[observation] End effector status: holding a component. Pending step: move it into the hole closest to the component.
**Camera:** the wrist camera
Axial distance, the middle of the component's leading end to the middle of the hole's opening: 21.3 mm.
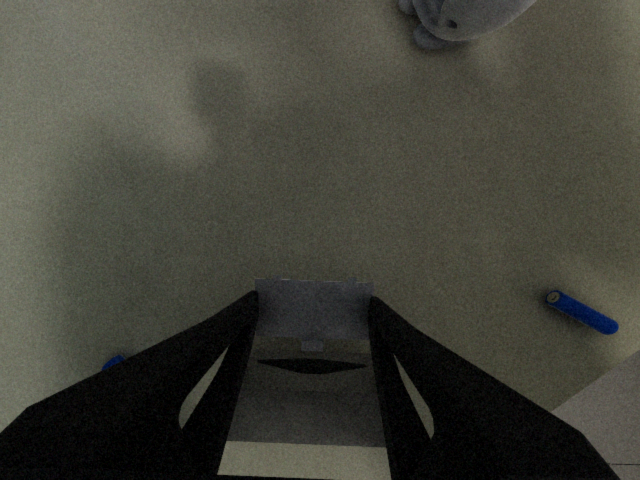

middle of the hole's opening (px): (311, 366)
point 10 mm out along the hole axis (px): (312, 351)
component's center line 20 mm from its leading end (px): (313, 312)
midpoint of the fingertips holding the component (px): (314, 303)
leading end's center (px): (312, 348)
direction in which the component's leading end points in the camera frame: [-0.04, 0.98, 0.20]
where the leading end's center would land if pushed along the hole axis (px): (310, 381)

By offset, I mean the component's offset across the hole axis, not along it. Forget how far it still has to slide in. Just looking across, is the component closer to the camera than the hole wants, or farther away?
closer

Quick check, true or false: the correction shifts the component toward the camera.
False
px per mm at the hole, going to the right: 1.7

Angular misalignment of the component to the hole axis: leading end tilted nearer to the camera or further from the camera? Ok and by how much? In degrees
nearer, 4.5°

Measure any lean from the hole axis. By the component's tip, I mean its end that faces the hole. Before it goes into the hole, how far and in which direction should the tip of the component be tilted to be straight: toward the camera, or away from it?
4.5° away from the camera
